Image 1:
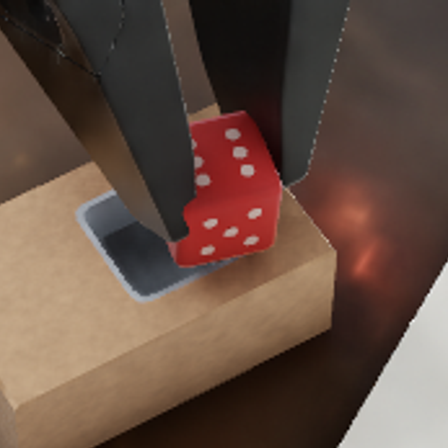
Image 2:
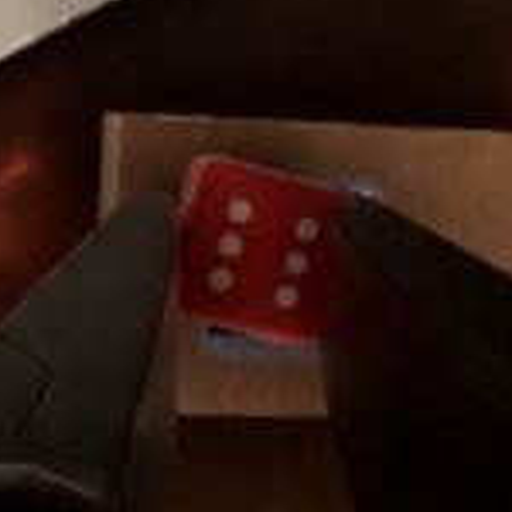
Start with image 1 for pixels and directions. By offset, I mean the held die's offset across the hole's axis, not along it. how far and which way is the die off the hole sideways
6.4 mm right

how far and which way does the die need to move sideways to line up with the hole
6.4 mm left

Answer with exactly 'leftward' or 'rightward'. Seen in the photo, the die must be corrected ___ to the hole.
leftward

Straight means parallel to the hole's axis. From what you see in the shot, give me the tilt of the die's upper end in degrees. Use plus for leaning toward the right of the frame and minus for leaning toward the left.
3°

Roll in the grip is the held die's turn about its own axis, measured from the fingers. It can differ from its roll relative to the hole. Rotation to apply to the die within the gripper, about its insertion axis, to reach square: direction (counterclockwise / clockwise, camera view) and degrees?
counterclockwise, 17°

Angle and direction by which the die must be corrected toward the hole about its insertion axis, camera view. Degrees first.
13° counterclockwise

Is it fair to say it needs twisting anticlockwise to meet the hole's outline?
Yes
